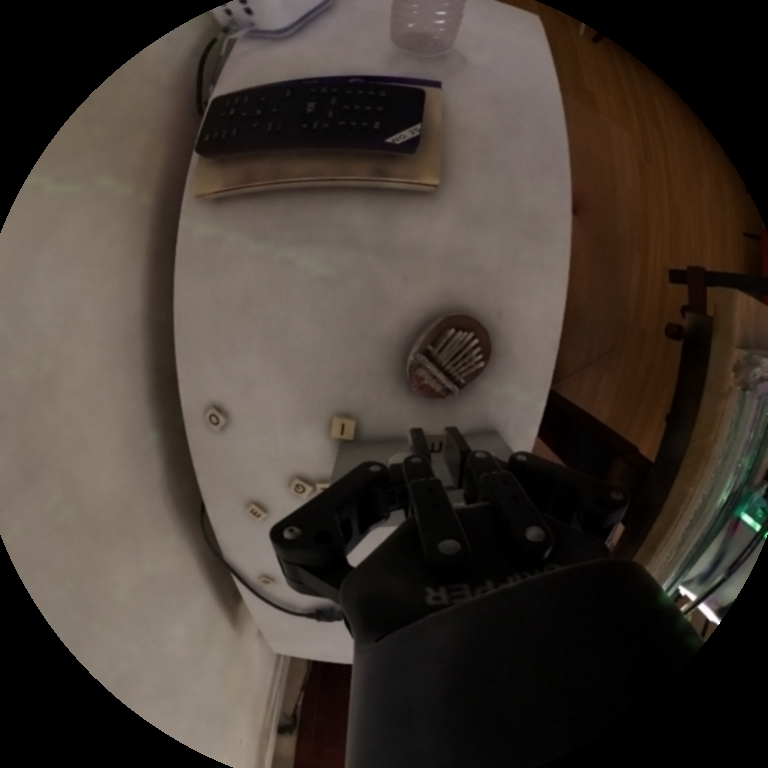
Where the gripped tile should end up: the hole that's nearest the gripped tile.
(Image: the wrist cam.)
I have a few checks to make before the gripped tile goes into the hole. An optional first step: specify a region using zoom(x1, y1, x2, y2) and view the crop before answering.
zoom(380, 420, 480, 520)
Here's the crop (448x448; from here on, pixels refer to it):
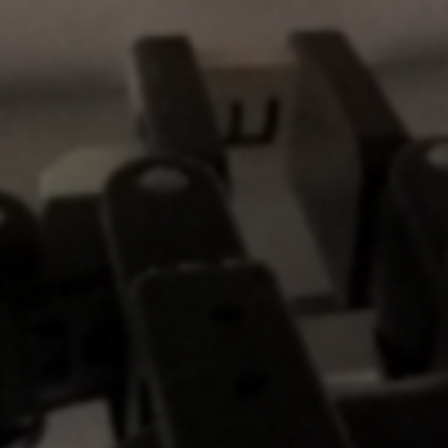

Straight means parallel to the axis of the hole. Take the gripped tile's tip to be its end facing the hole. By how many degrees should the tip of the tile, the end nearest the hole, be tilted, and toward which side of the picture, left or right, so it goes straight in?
4° to the right

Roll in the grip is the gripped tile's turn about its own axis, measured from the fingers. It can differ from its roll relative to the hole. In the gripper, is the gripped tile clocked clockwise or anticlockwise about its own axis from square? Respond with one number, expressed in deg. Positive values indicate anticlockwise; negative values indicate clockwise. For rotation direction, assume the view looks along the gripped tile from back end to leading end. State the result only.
0

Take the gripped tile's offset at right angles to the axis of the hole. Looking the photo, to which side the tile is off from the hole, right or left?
Left

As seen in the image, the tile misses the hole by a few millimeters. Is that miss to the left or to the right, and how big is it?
To the left, 11 mm

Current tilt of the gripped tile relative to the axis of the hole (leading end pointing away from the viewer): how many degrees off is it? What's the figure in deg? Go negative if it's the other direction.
8

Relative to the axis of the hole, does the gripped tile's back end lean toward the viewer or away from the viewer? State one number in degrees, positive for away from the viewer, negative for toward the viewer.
-8

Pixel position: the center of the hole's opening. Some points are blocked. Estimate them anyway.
(302, 306)

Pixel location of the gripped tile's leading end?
(227, 168)

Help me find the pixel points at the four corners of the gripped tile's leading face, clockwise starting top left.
(156, 161), (292, 153), (298, 175), (160, 183)

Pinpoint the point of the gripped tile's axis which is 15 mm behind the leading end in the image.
(235, 83)

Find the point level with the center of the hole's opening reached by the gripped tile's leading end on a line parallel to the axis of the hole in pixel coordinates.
(225, 305)
